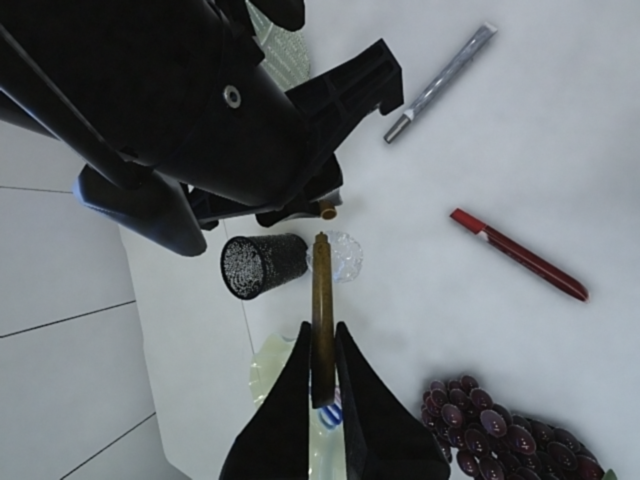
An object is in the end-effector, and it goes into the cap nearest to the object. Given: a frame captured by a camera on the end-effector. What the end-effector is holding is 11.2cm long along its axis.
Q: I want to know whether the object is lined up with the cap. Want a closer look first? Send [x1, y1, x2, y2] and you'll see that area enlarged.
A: [260, 210, 360, 310]
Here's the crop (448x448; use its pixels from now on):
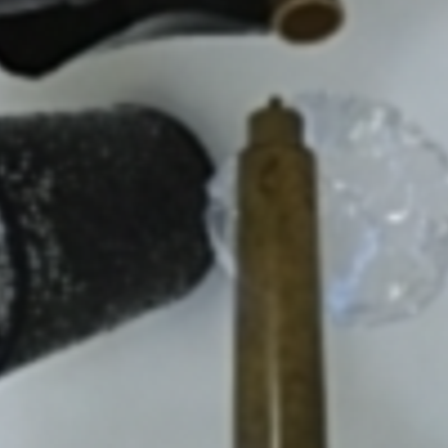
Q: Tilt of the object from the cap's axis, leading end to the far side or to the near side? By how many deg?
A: Near side, 3°
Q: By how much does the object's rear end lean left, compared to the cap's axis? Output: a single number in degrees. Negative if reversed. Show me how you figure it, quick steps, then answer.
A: Leading end at (275, 96)
50 mm back along its center line: (279, 367)
If it were straight, that would be at (322, 355)
The difference has a component of 46.0 px left
At about 6.5 px/mm, that's 46.0 / 6.5 = 7.1 mm
Its rear end leans asin(7.1 / 50) = 8° that way, so its leading end points right
Answer: 8
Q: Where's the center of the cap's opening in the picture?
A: (309, 22)
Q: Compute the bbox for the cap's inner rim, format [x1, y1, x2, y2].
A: [280, 1, 338, 42]
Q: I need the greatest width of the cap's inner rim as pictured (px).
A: 60 px
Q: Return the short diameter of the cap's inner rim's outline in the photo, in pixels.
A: 39 px
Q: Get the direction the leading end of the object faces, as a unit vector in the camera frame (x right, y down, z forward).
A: [-0.01, -0.86, 0.51]
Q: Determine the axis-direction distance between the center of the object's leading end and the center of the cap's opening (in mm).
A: 17.1 mm
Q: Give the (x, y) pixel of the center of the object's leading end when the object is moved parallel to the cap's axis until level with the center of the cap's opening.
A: (263, 27)
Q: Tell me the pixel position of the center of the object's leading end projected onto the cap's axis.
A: (324, 90)
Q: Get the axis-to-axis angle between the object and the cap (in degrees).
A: 9°
